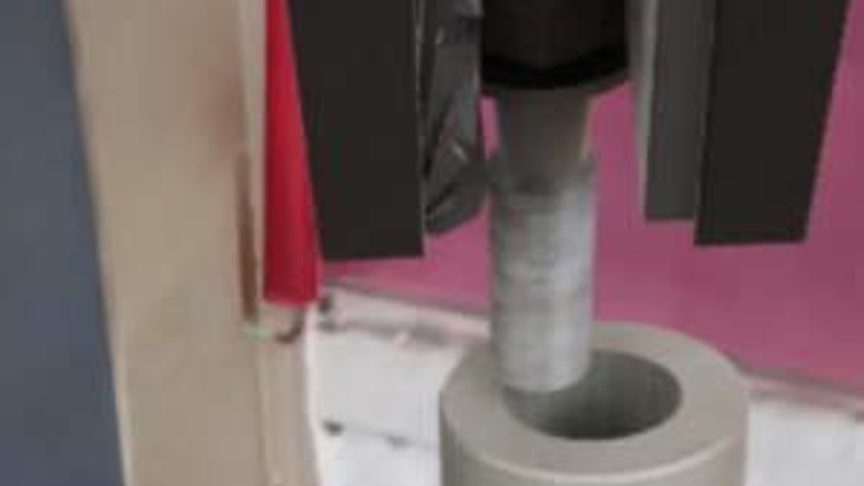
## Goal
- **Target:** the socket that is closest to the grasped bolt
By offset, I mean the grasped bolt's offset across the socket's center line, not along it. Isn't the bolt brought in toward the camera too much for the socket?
No
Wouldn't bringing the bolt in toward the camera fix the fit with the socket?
Yes
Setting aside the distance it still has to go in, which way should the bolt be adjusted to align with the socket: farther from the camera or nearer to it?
Nearer
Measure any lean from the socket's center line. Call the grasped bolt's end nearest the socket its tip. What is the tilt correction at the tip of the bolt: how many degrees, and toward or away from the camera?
13° toward the camera
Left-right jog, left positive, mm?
-3.9 mm
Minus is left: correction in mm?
3.9 mm
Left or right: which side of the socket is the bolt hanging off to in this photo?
left
